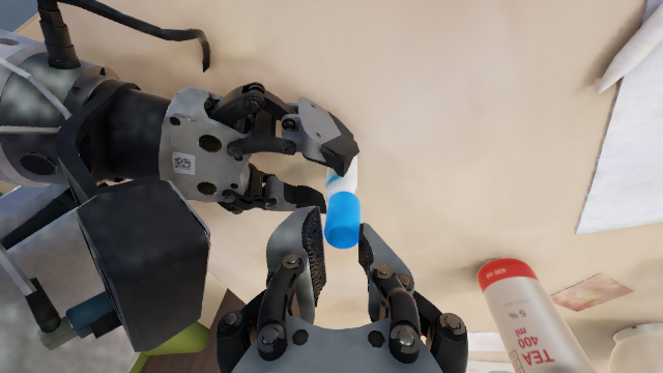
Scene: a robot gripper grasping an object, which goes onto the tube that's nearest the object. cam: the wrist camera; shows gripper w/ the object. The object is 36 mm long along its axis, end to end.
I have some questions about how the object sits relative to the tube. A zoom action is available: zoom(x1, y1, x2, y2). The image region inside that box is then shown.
zoom(280, 130, 390, 240)
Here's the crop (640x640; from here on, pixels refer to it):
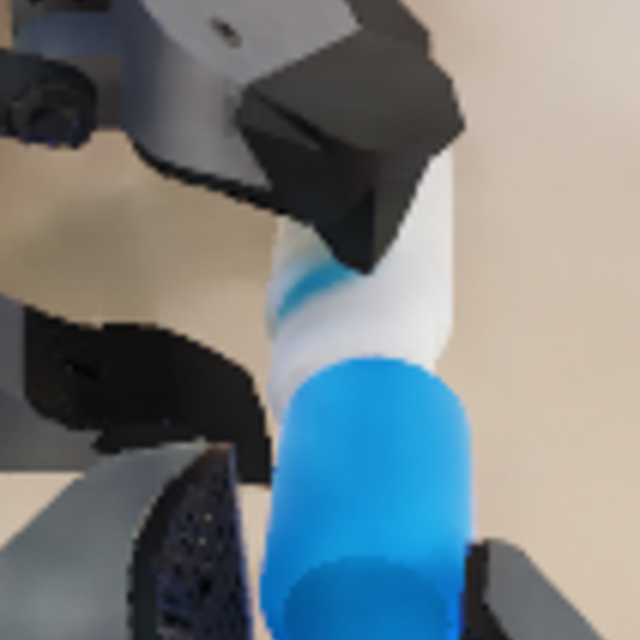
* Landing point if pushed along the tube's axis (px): (376, 420)
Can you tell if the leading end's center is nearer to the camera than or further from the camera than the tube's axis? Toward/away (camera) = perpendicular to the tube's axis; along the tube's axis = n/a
Further
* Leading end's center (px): (375, 435)
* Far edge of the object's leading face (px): (369, 510)
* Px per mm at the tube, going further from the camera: 5.7
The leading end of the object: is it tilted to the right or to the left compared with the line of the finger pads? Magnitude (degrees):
Right, 1°
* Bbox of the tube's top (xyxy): [266, 338, 433, 464]
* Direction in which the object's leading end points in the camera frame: [0.07, -0.50, 0.86]
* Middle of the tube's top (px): (349, 403)
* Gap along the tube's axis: 2.8 mm
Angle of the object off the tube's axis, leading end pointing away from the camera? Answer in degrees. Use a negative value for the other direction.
8
